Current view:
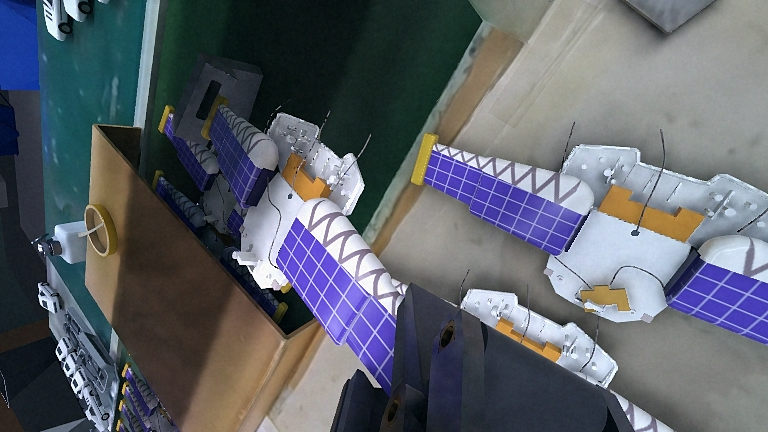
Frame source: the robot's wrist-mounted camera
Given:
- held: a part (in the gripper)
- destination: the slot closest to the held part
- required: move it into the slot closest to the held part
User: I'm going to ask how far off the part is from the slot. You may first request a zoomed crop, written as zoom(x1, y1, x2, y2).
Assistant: zoom(130, 30, 330, 230)
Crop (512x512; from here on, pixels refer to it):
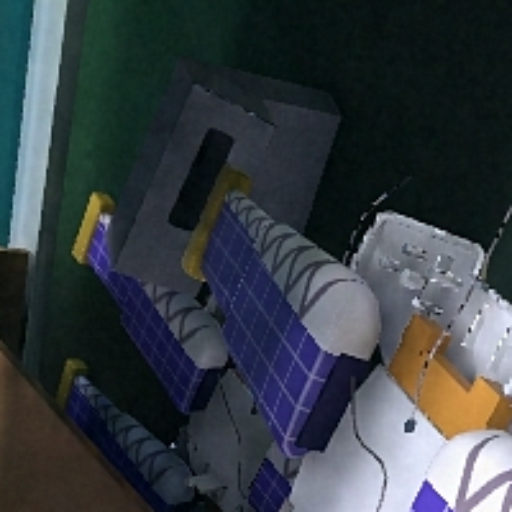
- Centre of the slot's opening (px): [200, 181]
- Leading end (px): [212, 218]
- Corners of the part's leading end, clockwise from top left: [223, 160], [246, 171], [202, 272], [178, 264]
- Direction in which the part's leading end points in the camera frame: [-0.60, -0.54, 0.58]
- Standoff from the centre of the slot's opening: 34.1 mm
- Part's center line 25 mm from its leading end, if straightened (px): [225, 250]
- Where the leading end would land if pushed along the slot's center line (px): [196, 179]
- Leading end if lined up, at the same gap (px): [216, 220]
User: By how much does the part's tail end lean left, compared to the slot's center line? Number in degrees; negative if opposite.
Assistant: -7
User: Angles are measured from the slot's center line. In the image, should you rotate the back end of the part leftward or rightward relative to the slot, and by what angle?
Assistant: Leftward, 7°
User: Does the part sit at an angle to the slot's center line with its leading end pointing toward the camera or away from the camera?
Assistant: Away
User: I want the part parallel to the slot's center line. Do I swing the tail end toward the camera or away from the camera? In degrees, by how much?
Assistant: Away, 3°
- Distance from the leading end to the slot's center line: 1.6 mm
